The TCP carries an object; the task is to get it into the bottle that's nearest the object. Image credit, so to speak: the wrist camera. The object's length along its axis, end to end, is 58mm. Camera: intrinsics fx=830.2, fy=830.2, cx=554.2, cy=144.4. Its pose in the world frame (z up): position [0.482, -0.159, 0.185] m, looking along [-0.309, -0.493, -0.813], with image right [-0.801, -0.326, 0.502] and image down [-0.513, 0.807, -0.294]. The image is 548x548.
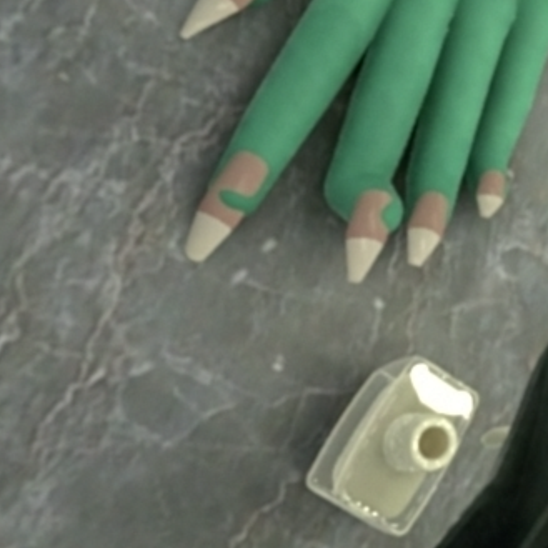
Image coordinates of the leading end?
(487,438)
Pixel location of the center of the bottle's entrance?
(433,442)
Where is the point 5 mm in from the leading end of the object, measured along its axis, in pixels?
(500,437)
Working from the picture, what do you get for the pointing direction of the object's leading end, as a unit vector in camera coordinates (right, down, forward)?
[-0.55, 0.34, 0.77]
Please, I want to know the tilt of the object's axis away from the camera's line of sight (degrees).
29.0
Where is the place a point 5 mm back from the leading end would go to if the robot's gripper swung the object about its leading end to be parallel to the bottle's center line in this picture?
(498,438)
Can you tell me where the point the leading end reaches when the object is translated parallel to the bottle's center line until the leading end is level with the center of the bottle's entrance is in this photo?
(441,439)
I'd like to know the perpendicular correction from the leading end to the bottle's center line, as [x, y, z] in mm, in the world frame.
[1.4, 1.3, 0.0]
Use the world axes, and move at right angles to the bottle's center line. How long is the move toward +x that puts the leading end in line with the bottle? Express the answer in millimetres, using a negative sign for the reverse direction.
1.4
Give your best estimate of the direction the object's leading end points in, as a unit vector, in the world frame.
[0.03, 0.07, -1.00]
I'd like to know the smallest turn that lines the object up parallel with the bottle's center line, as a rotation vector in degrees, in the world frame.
[-4, 2, 0]
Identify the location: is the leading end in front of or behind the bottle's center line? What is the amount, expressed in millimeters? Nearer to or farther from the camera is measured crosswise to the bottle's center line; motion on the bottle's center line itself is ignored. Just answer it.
1.8 mm behind
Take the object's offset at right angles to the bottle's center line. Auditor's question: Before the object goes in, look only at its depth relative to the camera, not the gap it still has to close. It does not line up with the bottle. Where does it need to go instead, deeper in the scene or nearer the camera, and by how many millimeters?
Nearer the camera, 1.8 mm
